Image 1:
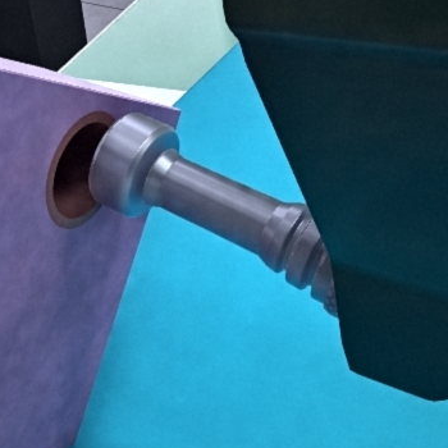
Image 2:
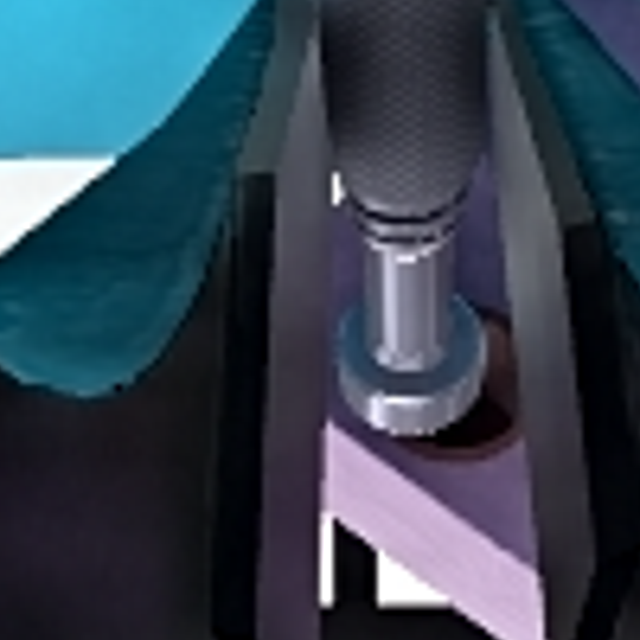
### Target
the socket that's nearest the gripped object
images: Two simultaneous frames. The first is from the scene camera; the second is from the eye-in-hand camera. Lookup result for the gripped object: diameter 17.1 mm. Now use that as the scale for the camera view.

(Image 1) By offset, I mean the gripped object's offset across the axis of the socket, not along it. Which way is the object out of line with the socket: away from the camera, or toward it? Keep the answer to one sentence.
It is out of line away from the camera.
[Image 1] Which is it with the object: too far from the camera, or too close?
Too far from the camera, 3.7 mm.
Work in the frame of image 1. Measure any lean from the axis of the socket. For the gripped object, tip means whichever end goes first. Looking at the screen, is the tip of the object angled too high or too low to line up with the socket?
Too high
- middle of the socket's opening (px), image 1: [85, 171]
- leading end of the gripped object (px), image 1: [115, 156]
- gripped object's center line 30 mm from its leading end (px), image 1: [266, 226]
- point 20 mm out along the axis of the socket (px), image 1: [181, 207]
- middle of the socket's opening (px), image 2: [457, 381]
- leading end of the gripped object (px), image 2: [411, 375]
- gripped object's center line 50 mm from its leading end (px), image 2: [403, 104]
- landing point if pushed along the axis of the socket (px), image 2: [411, 383]
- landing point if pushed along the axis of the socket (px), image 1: [104, 152]
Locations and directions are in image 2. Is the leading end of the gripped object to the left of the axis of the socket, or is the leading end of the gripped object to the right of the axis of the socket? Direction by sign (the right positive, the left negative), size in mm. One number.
-5.6
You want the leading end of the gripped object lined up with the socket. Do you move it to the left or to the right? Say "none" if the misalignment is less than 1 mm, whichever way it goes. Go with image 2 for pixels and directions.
right
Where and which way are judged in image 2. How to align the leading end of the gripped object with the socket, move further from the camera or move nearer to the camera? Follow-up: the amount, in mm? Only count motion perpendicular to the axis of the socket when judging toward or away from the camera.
further, 0.4 mm
